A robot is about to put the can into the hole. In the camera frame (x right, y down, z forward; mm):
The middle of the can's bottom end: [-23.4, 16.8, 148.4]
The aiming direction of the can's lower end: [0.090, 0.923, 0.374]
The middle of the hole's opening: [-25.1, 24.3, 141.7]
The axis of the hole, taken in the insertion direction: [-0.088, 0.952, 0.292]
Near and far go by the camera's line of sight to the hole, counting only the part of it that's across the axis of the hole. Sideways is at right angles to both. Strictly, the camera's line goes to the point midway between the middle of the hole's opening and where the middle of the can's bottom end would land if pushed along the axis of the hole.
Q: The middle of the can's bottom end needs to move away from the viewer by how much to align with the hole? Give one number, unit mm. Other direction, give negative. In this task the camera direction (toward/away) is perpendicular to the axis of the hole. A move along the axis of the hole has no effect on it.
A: -8.3
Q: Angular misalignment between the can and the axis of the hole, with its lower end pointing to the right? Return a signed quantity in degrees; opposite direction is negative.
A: +10.8
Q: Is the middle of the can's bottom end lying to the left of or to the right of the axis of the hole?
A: right
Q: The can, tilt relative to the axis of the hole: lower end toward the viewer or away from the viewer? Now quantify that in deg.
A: 3.5° away
